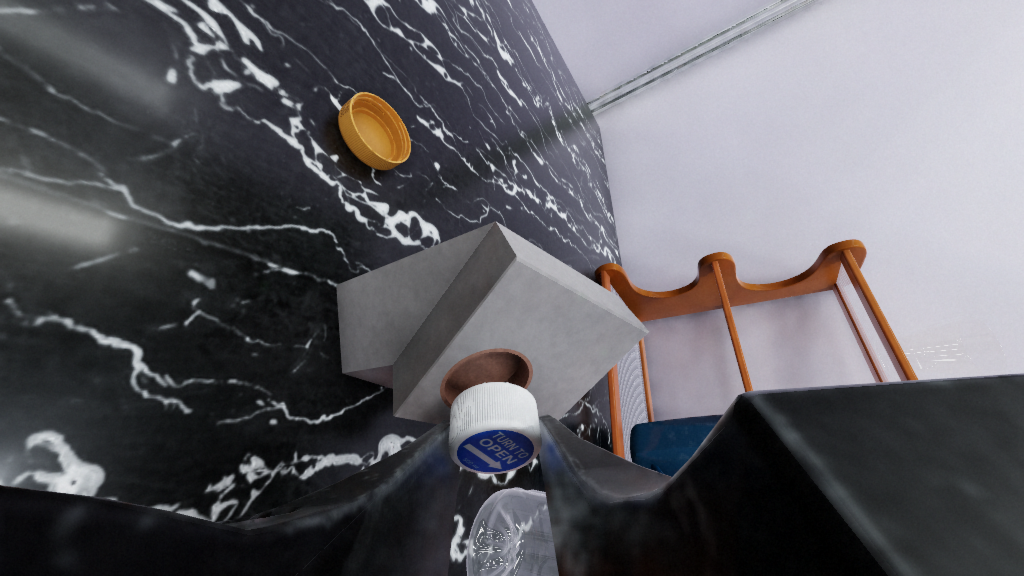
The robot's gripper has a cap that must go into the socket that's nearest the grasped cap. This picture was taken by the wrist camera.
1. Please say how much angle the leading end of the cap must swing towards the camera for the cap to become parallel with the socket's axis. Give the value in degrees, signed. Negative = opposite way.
2

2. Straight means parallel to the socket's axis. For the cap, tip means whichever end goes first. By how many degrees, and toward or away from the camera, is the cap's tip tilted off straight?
2 degrees, away from the camera.

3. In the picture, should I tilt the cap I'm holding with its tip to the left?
Yes

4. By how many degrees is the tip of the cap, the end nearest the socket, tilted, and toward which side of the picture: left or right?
12° to the right

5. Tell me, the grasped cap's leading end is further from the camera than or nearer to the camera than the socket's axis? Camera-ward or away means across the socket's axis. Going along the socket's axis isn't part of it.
Further

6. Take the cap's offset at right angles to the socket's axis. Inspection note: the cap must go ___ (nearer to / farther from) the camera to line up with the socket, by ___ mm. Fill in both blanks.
Nearer to, 6.2 mm
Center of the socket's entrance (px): (488, 383)
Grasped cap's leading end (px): (494, 409)
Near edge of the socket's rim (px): (479, 354)
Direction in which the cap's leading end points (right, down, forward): [-0.08, -0.57, 0.82]
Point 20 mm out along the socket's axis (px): (502, 432)
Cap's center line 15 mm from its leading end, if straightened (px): (505, 448)
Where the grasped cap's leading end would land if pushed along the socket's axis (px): (489, 394)
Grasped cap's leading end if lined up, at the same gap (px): (492, 399)
